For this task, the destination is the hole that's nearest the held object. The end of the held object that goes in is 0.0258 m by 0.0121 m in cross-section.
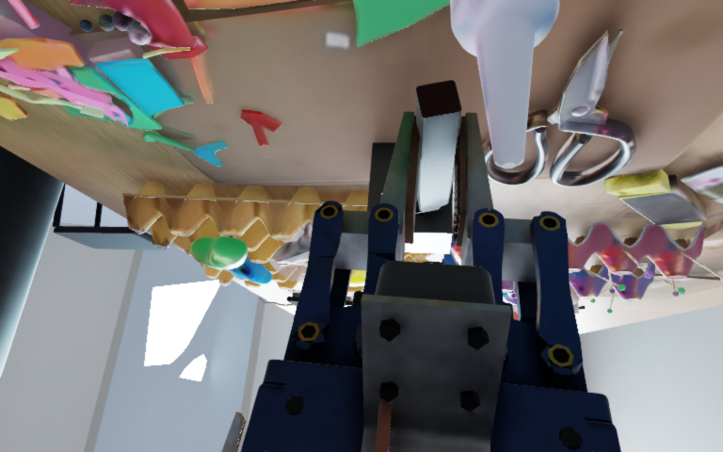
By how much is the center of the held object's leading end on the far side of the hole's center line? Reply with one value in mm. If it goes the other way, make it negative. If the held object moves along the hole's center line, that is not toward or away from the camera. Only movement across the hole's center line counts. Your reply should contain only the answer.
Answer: -2.2
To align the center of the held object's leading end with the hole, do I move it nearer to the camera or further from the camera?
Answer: Further
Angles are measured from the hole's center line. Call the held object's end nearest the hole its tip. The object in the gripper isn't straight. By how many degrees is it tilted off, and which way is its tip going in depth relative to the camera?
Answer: 6°, tip away from the camera
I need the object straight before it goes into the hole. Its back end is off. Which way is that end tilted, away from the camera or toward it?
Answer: Toward the camera.
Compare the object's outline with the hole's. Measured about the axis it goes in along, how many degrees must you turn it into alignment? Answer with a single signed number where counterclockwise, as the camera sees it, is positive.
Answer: -13 degrees
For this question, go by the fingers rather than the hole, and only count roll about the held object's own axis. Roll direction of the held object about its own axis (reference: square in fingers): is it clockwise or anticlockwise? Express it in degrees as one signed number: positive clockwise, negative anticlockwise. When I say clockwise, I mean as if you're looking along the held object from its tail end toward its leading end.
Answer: -15
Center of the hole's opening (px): (402, 204)
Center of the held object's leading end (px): (426, 203)
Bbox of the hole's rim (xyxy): [379, 193, 425, 216]
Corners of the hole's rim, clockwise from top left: (380, 193), (425, 193), (425, 216), (379, 215)
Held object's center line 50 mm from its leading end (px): (427, 176)
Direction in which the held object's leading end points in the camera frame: [0.13, 0.23, 0.96]
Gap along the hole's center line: 3.0 mm
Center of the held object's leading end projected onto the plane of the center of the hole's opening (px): (426, 205)
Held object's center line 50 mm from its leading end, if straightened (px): (425, 167)
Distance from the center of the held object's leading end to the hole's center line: 15.4 mm
